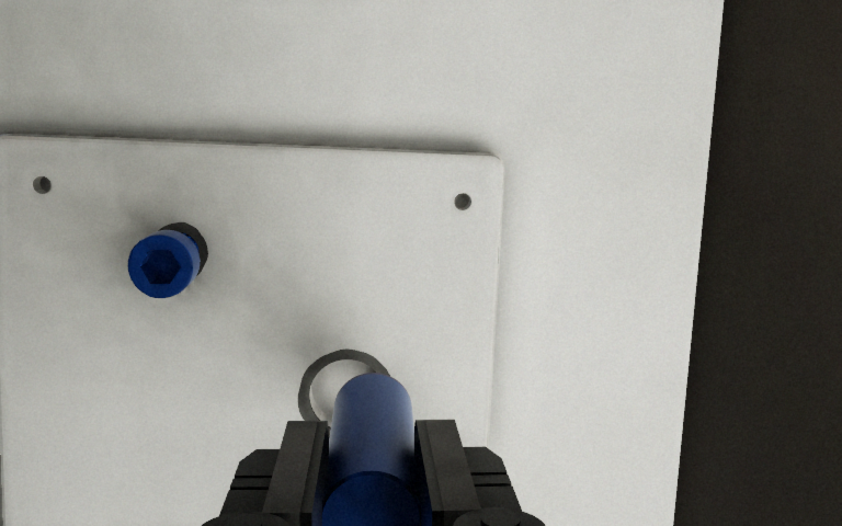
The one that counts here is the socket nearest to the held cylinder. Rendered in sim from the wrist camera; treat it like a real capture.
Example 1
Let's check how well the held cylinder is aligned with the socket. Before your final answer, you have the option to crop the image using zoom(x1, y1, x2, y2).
zoom(250, 266, 510, 526)
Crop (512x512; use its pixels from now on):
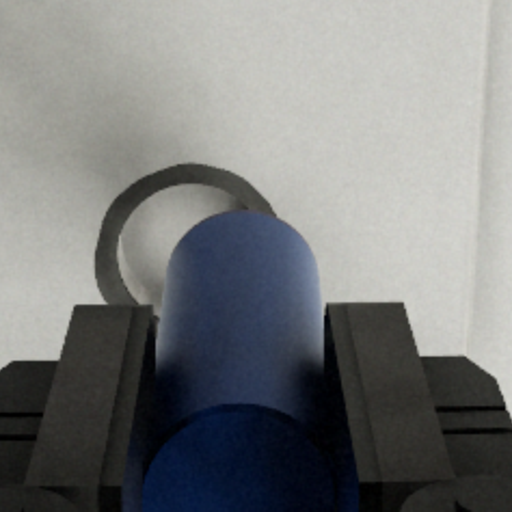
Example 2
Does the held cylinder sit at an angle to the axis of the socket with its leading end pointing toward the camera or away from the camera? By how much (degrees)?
toward, 2 degrees
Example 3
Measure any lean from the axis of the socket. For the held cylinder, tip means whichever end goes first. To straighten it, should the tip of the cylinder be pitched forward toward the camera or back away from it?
The tip should be pitched back away from the camera.
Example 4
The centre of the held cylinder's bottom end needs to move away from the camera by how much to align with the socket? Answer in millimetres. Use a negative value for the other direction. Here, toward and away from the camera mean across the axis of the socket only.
2.7
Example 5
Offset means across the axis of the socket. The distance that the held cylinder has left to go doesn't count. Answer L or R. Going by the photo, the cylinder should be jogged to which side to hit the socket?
L
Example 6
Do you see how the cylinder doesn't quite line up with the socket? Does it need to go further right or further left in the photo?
It needs to go further left.
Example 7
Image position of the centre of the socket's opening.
x=192, y=256
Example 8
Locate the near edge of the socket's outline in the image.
x=195, y=183
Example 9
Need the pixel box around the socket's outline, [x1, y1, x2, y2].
[117, 184, 266, 327]
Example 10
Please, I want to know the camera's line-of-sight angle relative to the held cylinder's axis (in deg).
21 degrees
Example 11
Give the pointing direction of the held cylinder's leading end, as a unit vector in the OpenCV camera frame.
[-0.04, -0.20, 0.98]
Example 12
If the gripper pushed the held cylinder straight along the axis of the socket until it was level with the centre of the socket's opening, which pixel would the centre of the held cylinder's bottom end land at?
x=242, y=235
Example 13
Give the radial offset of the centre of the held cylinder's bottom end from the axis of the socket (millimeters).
6.2 mm
